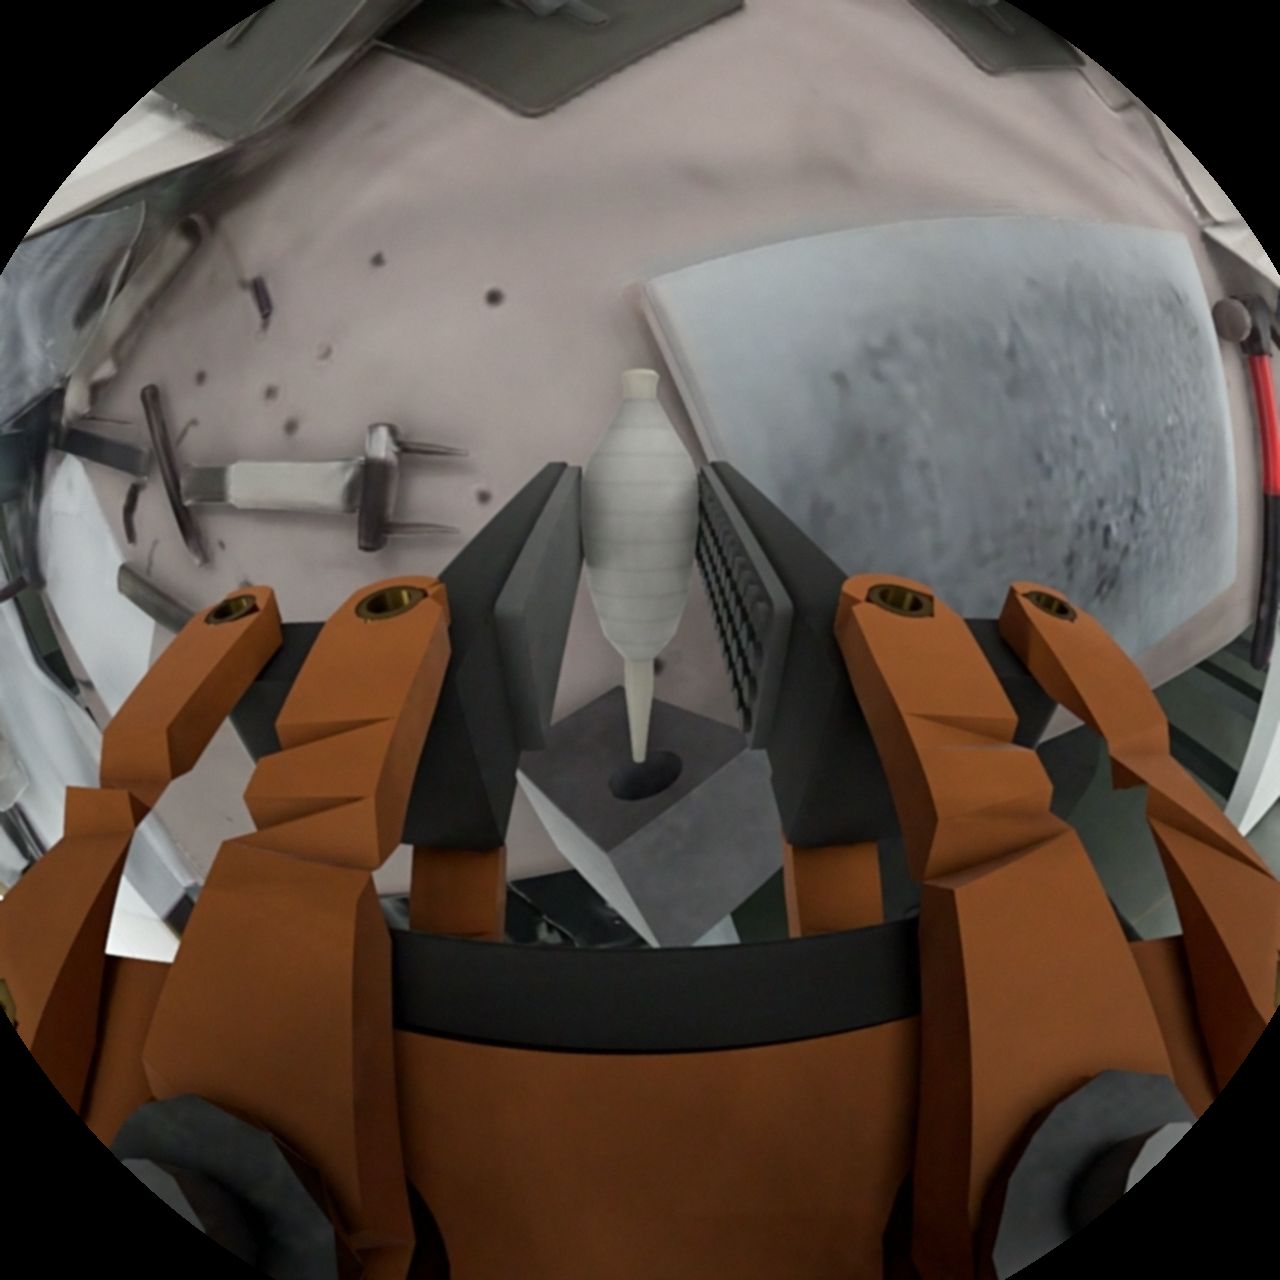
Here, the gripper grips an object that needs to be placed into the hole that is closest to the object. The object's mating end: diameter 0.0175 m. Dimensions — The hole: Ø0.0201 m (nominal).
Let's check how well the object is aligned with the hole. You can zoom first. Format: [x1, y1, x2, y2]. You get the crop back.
[420, 510, 760, 850]
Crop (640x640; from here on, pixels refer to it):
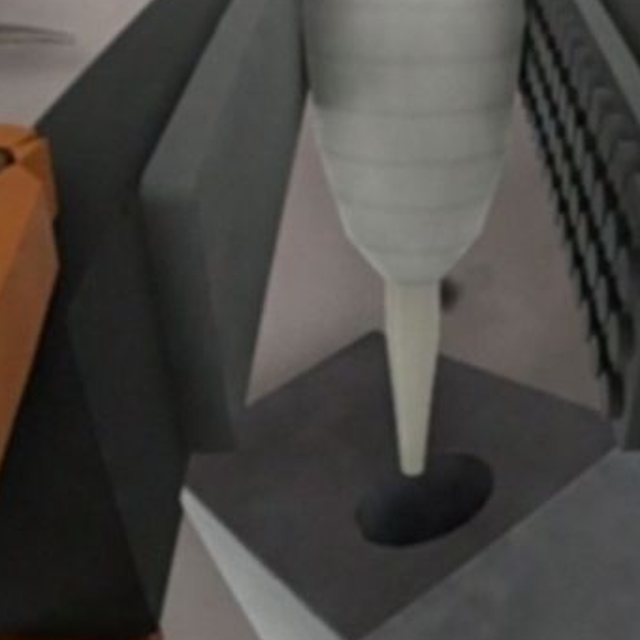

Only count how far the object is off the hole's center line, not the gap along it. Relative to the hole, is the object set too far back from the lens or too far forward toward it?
Too far back from the lens, 1 mm.

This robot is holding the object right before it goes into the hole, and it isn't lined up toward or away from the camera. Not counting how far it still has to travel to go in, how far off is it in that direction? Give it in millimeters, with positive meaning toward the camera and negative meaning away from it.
-1 mm

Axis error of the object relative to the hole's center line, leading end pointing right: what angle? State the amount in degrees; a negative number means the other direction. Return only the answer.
-19

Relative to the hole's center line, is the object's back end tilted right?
yes

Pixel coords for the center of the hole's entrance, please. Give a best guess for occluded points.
x=423, y=497

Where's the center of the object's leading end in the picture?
x=412, y=468

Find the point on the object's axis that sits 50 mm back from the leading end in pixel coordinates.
x=414, y=95

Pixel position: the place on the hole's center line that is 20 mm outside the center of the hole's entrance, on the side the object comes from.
x=371, y=375

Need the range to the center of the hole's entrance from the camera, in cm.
13.0 cm

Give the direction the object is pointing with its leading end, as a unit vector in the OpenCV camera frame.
[0.00, 0.93, 0.36]

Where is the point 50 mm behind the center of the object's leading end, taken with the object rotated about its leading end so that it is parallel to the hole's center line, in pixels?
x=268, y=119

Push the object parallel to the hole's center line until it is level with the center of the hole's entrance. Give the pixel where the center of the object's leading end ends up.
x=423, y=494
